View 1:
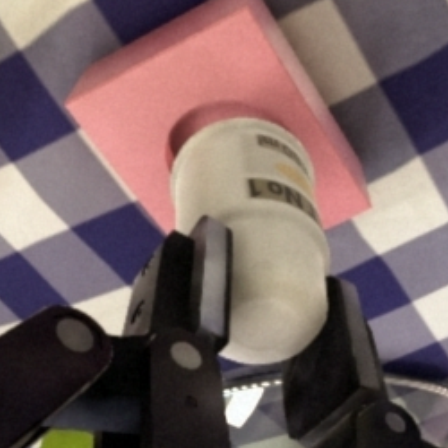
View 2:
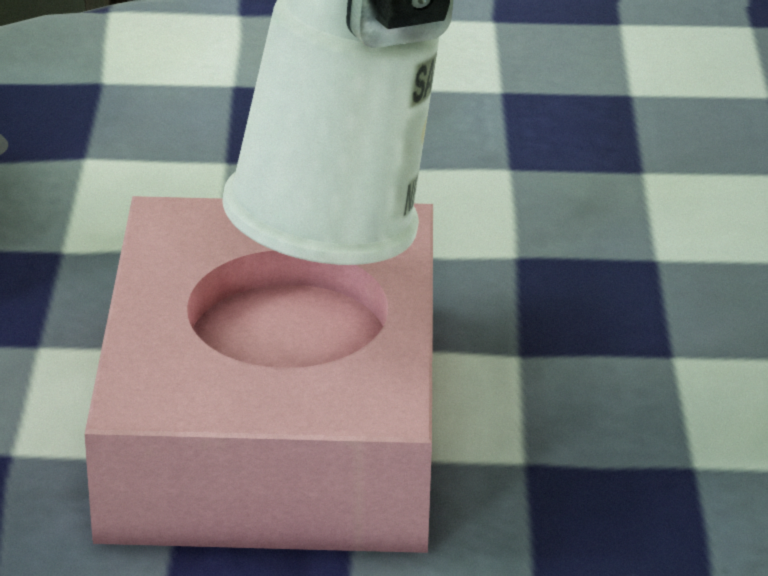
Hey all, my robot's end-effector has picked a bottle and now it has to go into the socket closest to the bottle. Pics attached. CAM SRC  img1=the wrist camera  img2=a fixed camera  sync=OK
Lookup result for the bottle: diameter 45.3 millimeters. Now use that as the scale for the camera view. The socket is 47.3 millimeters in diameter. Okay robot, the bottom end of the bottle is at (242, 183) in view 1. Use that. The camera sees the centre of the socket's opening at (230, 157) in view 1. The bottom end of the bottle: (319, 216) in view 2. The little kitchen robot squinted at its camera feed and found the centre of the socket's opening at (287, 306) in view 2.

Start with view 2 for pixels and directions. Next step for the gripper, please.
Swing the bottle's tail end 10° left and 6° closer to the camera, pivoting on its leading end. Move the bottle 7.4 mm left and 2.3 mm closer to the camera. Then push it straight in.
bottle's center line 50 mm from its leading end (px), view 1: (254, 270)
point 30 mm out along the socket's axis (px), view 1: (226, 209)
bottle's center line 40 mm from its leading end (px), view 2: (349, 59)
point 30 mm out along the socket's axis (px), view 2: (286, 200)
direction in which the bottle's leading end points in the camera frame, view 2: [-0.18, 0.86, 0.48]
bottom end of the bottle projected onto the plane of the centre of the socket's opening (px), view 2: (319, 300)
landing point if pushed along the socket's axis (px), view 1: (244, 143)

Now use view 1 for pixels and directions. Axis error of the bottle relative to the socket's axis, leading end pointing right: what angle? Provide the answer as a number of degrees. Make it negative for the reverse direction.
-4

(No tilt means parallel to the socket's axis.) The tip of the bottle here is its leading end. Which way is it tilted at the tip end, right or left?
left
